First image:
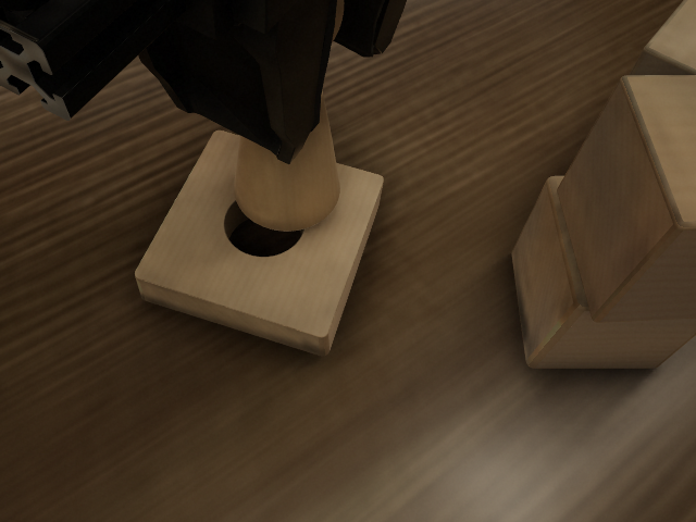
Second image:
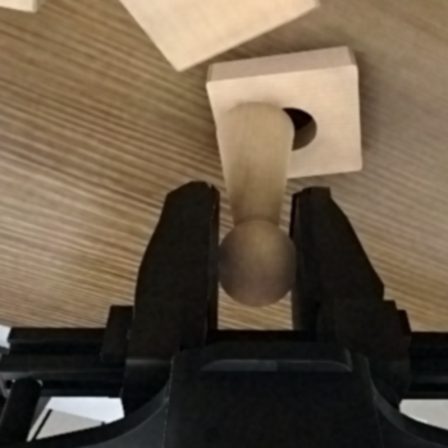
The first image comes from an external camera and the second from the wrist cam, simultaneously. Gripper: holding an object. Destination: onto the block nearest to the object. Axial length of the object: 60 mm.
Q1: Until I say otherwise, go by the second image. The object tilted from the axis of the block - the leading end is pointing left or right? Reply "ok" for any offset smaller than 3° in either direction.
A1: ok
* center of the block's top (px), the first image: [265, 223]
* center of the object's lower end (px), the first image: [287, 187]
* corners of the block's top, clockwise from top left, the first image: [215, 128], [385, 176], [326, 339], [128, 277]
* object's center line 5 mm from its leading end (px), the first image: [287, 174]
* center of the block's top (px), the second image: [288, 129]
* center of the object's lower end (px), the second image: [255, 131]
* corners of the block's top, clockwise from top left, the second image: [204, 81], [357, 63], [363, 171], [230, 184]
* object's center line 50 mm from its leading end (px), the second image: [256, 262]
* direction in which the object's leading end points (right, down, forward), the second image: [-0.01, -0.59, 0.81]
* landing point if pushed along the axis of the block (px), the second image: [255, 129]
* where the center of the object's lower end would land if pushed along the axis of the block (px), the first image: [287, 190]
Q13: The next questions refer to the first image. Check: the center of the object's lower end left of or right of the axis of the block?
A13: right
